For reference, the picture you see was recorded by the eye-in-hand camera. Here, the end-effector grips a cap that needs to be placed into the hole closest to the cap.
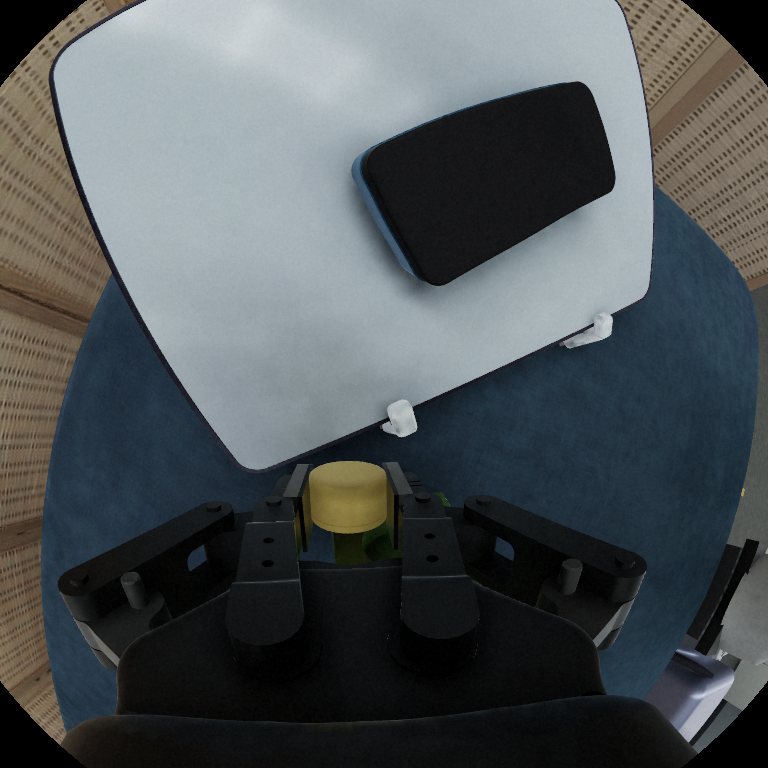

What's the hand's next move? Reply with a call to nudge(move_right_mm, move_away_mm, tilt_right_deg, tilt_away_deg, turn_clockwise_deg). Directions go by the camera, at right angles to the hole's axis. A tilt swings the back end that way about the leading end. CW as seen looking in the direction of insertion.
nudge(22.0, -4.7, 1, -14, 0)
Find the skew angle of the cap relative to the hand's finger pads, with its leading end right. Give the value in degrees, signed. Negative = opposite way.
0
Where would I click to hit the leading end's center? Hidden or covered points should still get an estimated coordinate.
(349, 514)
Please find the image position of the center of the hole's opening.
(403, 540)
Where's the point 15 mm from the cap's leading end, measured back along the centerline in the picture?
(347, 481)
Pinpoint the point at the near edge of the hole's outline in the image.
(405, 571)
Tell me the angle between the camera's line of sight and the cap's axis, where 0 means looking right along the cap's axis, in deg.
62°
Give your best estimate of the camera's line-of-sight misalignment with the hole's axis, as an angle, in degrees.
44°
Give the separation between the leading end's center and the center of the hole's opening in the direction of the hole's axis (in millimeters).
10.6 mm
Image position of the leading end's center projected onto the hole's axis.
(404, 522)
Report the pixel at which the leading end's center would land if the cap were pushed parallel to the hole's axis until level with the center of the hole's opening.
(350, 532)
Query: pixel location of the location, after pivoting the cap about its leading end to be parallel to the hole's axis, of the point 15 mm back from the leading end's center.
(347, 485)
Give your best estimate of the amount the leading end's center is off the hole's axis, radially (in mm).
22.5 mm
